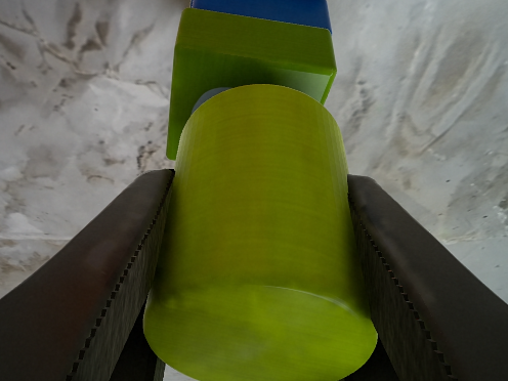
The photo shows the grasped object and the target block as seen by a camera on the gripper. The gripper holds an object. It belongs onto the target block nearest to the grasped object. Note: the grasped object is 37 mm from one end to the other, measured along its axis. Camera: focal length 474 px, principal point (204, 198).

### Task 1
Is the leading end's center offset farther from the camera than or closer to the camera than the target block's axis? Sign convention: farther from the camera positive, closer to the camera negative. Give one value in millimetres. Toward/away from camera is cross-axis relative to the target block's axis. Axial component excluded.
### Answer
-2

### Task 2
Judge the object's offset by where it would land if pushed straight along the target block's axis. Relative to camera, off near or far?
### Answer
Near

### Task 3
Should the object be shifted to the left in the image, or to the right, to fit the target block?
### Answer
It should be shifted to the left.

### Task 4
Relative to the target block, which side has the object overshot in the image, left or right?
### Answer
Right

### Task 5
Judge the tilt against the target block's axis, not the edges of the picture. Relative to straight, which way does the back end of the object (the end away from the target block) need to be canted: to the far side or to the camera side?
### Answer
Far side
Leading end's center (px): (259, 151)
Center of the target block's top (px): (242, 121)
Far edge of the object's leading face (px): (257, 207)
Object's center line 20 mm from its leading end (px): (258, 237)
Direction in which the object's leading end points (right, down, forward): [0.09, -0.71, 0.70]
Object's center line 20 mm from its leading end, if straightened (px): (259, 245)
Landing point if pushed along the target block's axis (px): (259, 115)
